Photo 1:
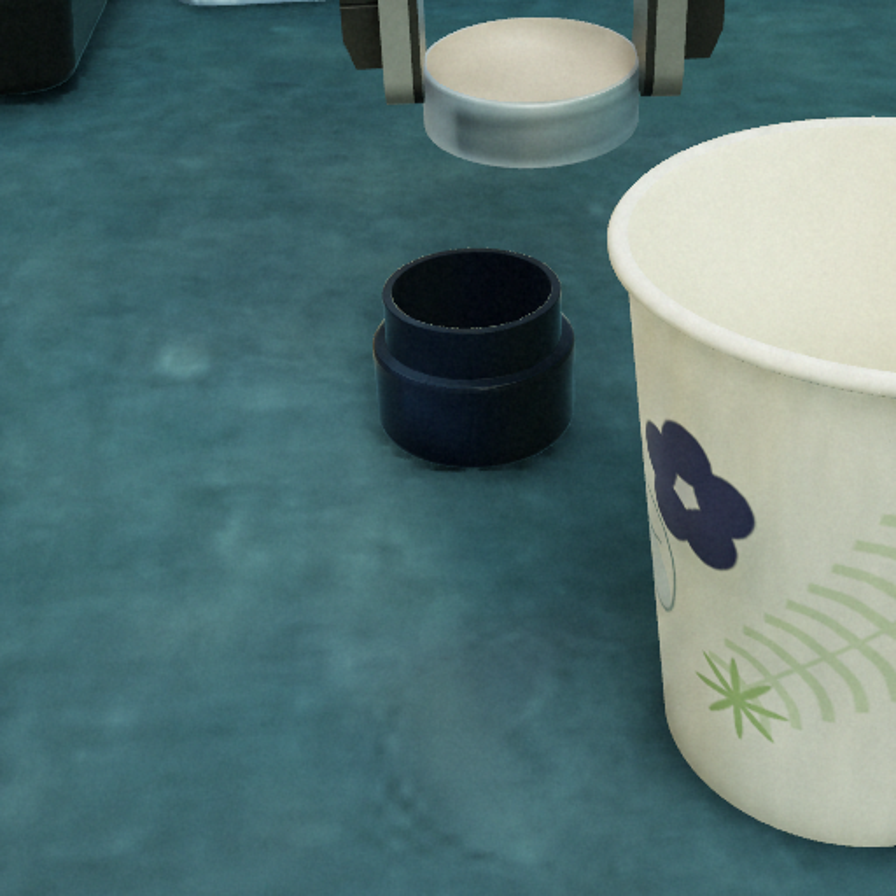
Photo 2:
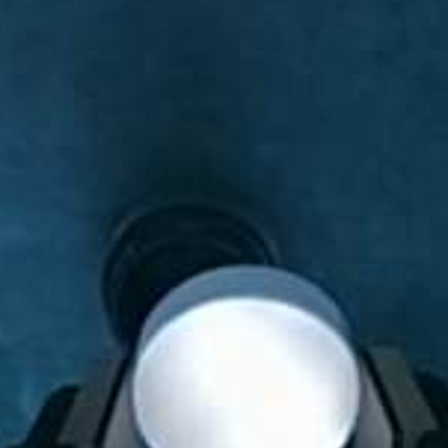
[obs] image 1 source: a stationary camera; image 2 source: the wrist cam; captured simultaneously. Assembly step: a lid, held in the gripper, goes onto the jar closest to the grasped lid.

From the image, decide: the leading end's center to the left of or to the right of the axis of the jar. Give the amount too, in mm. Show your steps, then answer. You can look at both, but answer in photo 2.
Leading end at (245, 365), jar at (188, 311)
Gap along the axis ≈ 33.7 mm
Pushed straight on, it lands at (244, 297)
Its miss has a component of 55.4 px to the right
Scale that way ≈ 4.59 px/mm
Offset = 55.4 / 4.59 = 12.1 mm
Answer: Right, 12.1 mm
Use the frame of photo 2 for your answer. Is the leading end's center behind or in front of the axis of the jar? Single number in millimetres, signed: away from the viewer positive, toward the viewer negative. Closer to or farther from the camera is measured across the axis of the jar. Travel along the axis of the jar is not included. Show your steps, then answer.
Photo 2: leading end at (245, 365), jar at (188, 311)
Photo 1: leading end at (530, 119), jar at (471, 287)
Let g be the gap along the axis, d the offset away from photo 2's camera, and s the offset to the right in photo 2
s ≈ 12.1 mm
In photo 2 it looks 8.5 mm out along the axis: 0.39 g + 0.92 d - 0.07 s = 8.5
In photo 1 it looks 30.9 mm out along the axis: 0.88 g - 0.47 d - 0.05 s = 30.9
Solving: g = 33.6 mm, d = -4.1 mm
Answer: -4.1
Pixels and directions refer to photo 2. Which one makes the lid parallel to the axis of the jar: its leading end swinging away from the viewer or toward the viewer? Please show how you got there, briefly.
If it were straight, the lid would be seen about 26° from end-on
It's seen about 30° from end-on
Its back end leans 30 - 26 = 4° away from the viewer, so its leading end points toward the viewer
Answer: Away
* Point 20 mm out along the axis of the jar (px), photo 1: (467, 195)
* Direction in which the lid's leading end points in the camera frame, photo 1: [0.05, 0.78, 0.63]
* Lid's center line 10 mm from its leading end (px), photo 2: (246, 394)
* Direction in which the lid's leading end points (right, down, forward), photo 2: [0.01, -0.35, 0.94]
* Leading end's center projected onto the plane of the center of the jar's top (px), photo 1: (532, 279)
